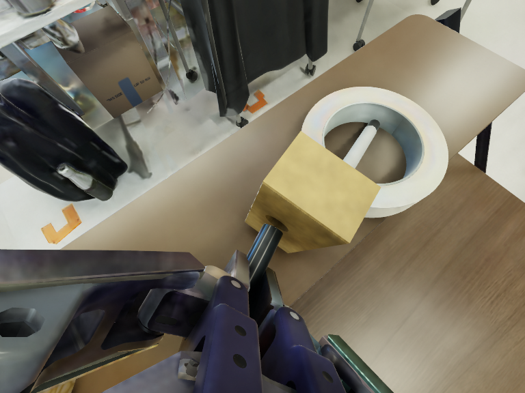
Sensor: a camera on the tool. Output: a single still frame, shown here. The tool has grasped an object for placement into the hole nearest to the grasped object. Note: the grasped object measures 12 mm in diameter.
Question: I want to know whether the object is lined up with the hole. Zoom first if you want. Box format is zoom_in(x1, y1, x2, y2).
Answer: zoom_in(220, 200, 320, 300)
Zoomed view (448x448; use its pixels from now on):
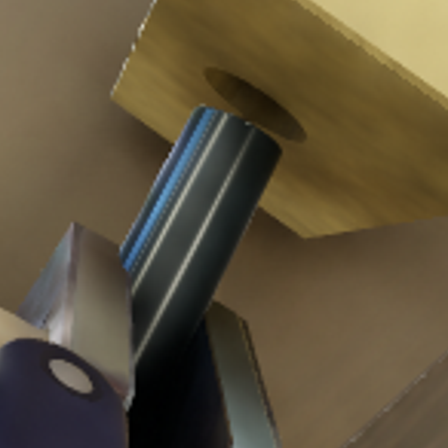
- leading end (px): (238, 130)
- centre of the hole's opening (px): (254, 105)
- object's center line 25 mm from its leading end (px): (142, 321)
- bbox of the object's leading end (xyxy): [194, 104, 283, 154]
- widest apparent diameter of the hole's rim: 125 px
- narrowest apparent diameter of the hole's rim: 30 px
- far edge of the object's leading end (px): (232, 140)
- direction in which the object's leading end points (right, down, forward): [0.45, -0.83, 0.34]
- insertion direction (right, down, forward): [0.57, -0.77, 0.29]
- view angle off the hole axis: 76 degrees

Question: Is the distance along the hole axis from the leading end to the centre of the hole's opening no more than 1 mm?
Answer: no
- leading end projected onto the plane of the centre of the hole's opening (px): (255, 105)

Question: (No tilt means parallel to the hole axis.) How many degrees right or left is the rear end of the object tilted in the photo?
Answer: 8° right.

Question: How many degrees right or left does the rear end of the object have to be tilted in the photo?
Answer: 8° left.

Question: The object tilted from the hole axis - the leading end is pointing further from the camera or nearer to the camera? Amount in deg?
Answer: further, 2 degrees
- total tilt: 8 degrees
